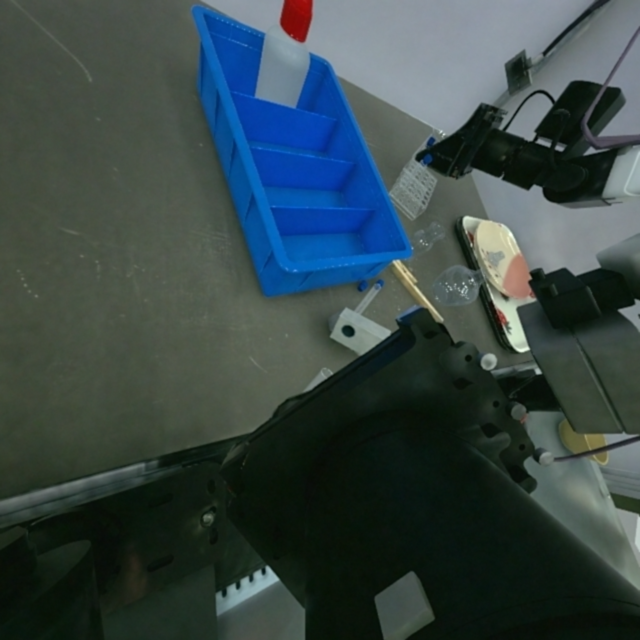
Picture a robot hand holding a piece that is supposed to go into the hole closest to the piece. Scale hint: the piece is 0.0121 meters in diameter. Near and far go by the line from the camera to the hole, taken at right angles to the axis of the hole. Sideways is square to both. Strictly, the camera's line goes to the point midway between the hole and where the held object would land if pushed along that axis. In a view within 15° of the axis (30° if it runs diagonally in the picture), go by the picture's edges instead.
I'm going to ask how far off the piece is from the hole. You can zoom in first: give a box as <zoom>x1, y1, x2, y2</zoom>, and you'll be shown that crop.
<zoom>300, 300, 410, 410</zoom>
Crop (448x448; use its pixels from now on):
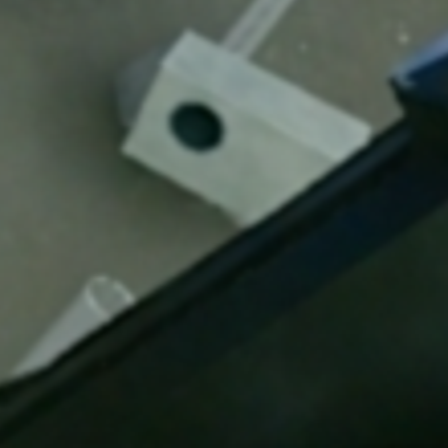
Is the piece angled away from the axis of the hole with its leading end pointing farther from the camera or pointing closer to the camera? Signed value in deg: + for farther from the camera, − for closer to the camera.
-7
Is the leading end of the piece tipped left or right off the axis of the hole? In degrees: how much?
7 degrees right
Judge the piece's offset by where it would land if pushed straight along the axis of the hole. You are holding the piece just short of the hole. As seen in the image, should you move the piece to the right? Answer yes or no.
No
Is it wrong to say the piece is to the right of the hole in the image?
No
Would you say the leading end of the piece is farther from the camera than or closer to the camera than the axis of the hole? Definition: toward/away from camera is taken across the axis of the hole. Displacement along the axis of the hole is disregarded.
Closer
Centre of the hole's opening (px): (196, 127)
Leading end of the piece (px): (110, 299)
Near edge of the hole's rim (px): (207, 108)
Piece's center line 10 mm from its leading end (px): (86, 329)
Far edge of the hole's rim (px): (185, 145)
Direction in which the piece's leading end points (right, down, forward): [0.55, -0.47, 0.69]
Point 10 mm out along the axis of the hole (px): (185, 144)
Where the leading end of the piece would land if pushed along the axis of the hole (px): (214, 125)
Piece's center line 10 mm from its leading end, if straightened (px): (92, 329)
